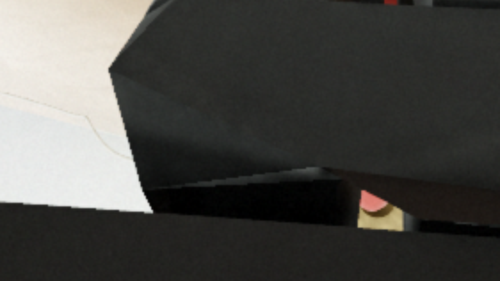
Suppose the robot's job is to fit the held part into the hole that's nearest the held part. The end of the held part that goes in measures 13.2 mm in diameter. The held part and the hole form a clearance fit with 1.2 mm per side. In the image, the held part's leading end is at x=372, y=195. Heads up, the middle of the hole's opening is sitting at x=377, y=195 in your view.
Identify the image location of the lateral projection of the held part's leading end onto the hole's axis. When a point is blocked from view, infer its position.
x=380, y=181
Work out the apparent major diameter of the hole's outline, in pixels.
44
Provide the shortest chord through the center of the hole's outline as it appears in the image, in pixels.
40
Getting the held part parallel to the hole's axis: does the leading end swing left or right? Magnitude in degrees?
Unclear from this view: probably between 58 deg left and 15 deg right. A closer look or another angle would help.
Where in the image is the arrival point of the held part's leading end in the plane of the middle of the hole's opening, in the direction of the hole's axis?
x=369, y=208
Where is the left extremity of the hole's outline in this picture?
x=357, y=195
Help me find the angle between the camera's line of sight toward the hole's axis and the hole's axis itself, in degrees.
9
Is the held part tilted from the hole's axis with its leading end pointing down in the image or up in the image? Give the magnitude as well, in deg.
Unclear from this view: somewhere between 13 deg up and 60 deg down. I'd look again from closer, or from another side.
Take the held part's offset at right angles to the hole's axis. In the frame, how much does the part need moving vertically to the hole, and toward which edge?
4 mm, toward the top edge
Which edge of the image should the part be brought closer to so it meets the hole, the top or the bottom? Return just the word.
top
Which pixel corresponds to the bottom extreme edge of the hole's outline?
x=377, y=217
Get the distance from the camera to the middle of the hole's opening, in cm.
25.0 cm
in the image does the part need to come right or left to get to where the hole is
right
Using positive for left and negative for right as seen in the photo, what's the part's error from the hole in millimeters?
+3 mm
